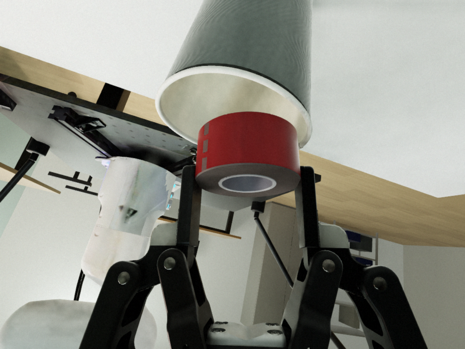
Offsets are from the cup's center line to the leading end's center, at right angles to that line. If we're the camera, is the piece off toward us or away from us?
toward us
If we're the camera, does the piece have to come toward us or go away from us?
away from us
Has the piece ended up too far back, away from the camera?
No
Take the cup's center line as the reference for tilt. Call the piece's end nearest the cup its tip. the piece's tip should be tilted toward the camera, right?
yes
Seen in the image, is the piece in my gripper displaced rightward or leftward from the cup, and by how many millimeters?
Rightward, 9.7 mm
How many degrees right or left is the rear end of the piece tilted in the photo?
11° right.
